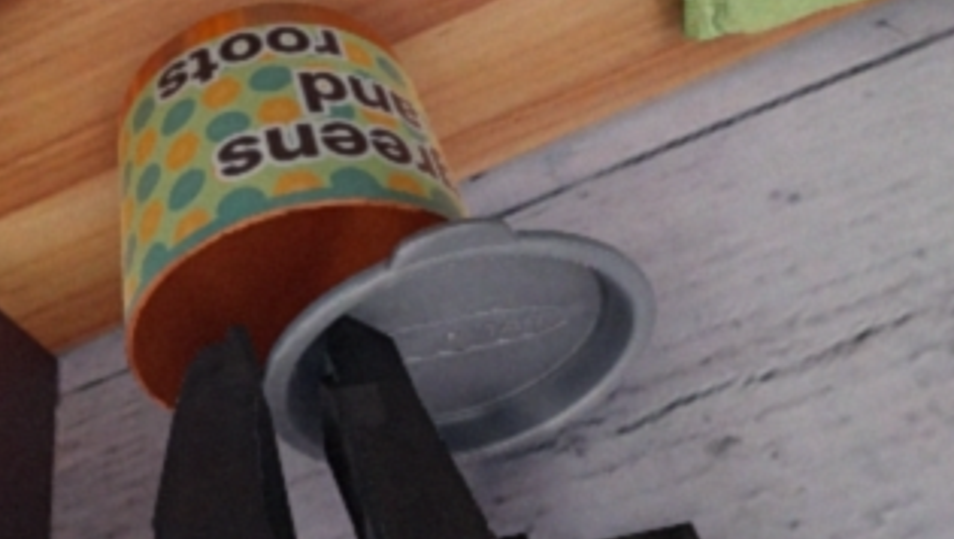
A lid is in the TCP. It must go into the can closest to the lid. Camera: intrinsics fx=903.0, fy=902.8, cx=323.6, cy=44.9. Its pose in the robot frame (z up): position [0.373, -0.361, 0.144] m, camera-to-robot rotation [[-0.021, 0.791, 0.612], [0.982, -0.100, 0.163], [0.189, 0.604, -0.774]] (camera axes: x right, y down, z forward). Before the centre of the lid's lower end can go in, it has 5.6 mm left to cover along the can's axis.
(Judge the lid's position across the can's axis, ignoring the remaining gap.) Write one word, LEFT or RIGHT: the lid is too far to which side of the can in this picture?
RIGHT
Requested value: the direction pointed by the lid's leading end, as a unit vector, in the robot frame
[-0.03, 0.02, -1.00]
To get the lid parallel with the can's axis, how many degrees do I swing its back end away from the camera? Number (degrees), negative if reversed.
-1
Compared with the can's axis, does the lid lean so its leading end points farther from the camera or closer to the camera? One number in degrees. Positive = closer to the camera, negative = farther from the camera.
1
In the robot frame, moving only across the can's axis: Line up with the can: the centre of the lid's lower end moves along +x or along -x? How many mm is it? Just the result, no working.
+x, 1.2 mm
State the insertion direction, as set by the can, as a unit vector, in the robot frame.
[0.00, 0.00, -1.00]
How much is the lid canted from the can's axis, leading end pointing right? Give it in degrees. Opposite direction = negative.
1
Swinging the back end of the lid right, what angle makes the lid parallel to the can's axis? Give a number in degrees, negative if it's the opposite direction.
1
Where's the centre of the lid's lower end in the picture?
(451, 334)
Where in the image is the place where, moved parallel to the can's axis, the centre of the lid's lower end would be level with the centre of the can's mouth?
(441, 306)
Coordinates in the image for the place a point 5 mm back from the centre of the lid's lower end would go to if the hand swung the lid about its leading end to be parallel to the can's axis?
(460, 360)
